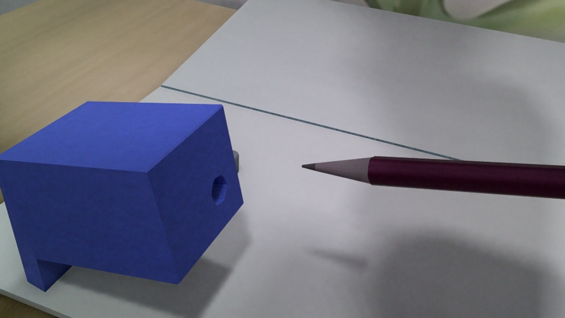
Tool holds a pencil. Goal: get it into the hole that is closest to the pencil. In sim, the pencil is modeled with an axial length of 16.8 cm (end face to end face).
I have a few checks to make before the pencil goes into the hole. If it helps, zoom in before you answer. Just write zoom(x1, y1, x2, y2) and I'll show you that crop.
zoom(160, 70, 380, 290)
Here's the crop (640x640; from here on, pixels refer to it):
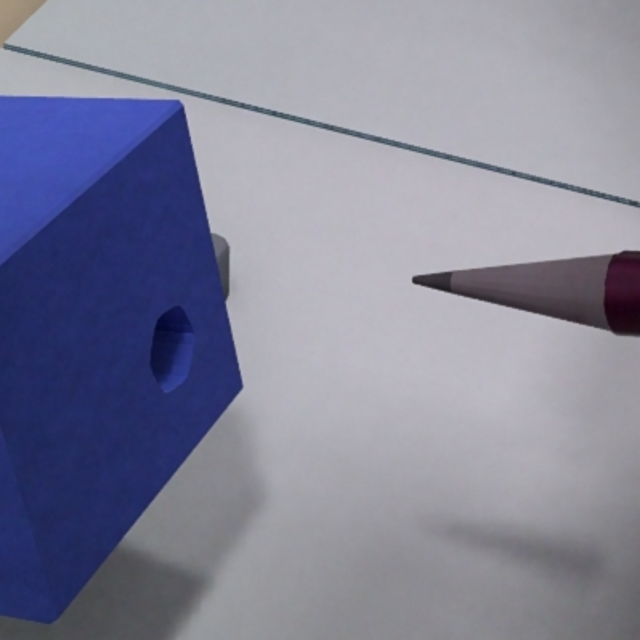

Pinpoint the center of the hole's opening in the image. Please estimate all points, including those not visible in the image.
[172, 348]

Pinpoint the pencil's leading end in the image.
[413, 279]

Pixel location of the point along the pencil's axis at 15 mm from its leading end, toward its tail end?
[554, 288]

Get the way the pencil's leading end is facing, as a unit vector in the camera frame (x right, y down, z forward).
[-0.91, -0.05, 0.41]

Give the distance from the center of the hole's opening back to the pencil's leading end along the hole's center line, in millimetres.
26.2

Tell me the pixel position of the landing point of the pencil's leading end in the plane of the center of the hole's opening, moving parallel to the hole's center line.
[188, 263]

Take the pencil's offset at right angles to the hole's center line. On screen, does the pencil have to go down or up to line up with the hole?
Down

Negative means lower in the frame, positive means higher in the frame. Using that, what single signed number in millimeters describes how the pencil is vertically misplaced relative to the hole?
+9.2 mm

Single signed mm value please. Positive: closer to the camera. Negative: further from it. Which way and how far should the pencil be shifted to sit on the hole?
1.9
